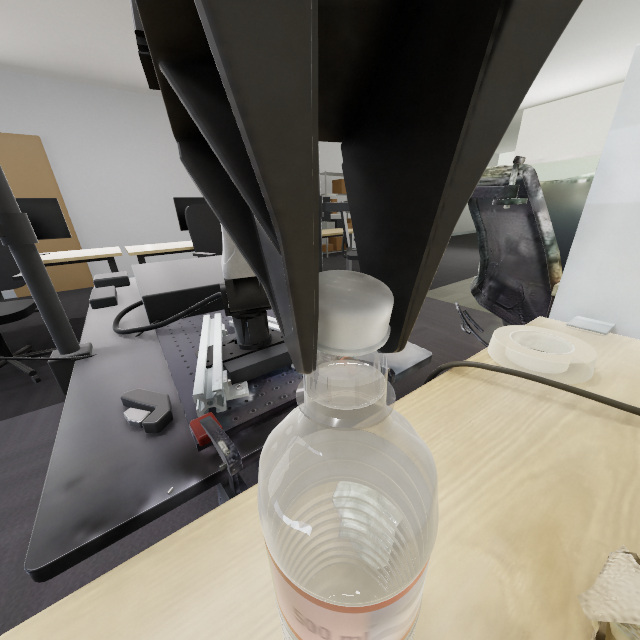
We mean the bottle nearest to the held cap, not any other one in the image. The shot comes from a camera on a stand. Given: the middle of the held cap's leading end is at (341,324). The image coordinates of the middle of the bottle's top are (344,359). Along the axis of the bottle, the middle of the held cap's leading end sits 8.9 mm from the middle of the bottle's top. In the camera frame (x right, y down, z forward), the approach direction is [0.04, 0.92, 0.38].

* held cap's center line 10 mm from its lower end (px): (345,295)
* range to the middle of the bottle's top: 7.9 cm
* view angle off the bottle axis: 58.9 degrees
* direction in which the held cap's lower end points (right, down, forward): [-0.06, 0.81, 0.58]
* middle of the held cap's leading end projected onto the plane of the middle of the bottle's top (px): (342,349)

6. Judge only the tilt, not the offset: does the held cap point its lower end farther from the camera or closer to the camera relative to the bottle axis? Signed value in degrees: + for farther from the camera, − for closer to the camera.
12.8

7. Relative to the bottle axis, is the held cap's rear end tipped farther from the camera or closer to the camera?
closer

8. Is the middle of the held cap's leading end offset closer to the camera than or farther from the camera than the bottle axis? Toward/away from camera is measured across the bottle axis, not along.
farther

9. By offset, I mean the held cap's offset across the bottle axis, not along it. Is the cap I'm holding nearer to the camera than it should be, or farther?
It's farther than it should be.

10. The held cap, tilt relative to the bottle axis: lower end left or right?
left
